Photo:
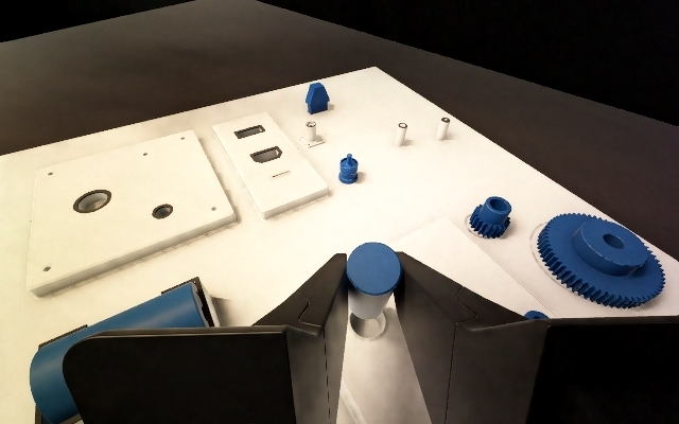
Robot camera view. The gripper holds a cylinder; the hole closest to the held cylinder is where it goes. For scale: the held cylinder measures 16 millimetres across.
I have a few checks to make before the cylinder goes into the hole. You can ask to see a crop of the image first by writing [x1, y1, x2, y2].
[290, 210, 480, 400]
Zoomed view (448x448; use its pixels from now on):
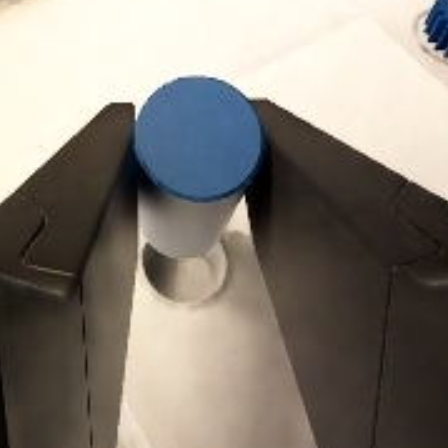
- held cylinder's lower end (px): (181, 213)
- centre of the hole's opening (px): (184, 260)
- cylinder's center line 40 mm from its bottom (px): (195, 154)
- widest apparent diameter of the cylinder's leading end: 90 px
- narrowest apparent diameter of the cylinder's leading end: 86 px
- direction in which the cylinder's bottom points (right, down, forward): [0.03, 0.46, 0.89]
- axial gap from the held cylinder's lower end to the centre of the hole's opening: 19.3 mm
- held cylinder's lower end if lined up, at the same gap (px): (194, 217)
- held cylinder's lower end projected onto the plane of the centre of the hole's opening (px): (173, 256)

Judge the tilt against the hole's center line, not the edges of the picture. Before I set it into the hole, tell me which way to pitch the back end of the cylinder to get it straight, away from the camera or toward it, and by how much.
Away from the camera by 15°
